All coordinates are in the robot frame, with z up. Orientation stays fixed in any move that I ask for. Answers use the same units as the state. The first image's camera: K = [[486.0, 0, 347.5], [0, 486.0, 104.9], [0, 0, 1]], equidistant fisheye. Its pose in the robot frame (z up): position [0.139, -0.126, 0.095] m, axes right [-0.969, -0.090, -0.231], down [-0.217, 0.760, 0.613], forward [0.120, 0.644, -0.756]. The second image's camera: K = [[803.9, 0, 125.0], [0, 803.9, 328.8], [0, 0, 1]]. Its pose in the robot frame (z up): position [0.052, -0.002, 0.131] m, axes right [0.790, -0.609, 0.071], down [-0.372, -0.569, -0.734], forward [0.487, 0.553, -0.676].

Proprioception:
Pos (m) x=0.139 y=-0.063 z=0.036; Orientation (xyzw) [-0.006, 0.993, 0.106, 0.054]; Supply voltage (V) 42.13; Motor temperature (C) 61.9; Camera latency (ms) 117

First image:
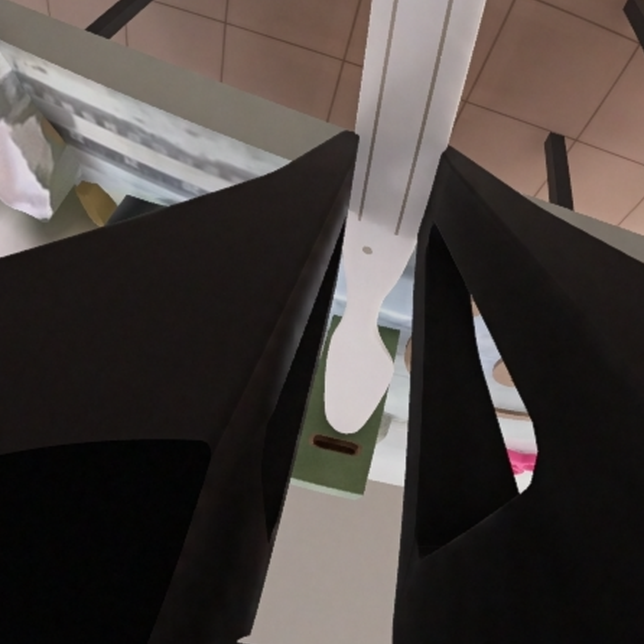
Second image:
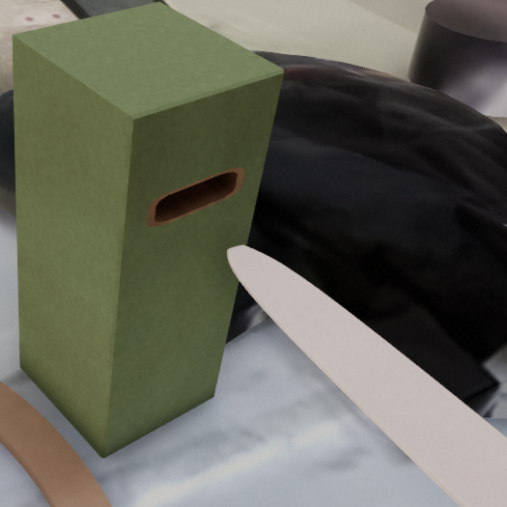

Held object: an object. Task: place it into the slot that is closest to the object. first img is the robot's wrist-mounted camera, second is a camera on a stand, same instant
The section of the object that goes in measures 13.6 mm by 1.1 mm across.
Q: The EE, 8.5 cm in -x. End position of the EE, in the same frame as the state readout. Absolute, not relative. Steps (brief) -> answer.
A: Now at x=0.139 y=-0.063 z=0.036
Move by x=-0.085 y=0.000 z=0.000
x: 0.139 - 0.085 = 0.054
y: -0.063 + 0.000 = -0.063
z: 0.036 + 0.000 = 0.036
=> x=0.054 y=-0.063 z=0.036
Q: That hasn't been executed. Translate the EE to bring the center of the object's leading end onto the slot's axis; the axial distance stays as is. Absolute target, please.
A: x=0.139 y=-0.063 z=0.040
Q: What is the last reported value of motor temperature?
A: 61.9 C
